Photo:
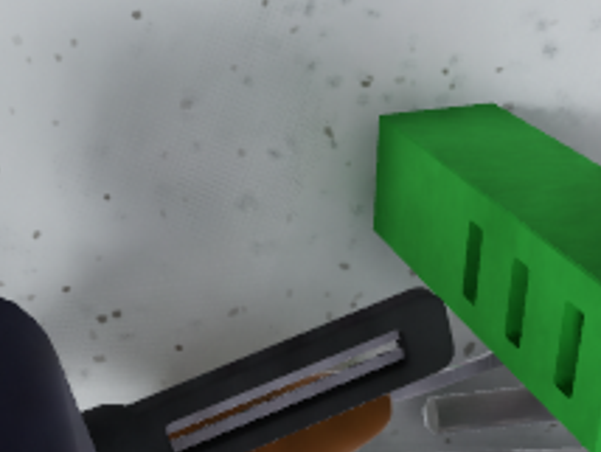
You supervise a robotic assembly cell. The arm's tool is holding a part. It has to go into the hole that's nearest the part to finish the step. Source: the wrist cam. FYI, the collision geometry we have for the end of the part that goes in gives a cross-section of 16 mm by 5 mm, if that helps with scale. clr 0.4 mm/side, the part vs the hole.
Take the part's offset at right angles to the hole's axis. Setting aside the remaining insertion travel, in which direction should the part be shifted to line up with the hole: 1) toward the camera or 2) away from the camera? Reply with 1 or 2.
2
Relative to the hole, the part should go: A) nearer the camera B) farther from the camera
B
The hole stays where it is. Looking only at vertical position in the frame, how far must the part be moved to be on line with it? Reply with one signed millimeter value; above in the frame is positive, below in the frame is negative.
+1.6 mm
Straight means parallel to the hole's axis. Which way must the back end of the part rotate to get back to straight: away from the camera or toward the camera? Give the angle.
Toward the camera, 4°
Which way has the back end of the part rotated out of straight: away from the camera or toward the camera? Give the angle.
Away from the camera, 4°
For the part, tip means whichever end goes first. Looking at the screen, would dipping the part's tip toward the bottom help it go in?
Yes
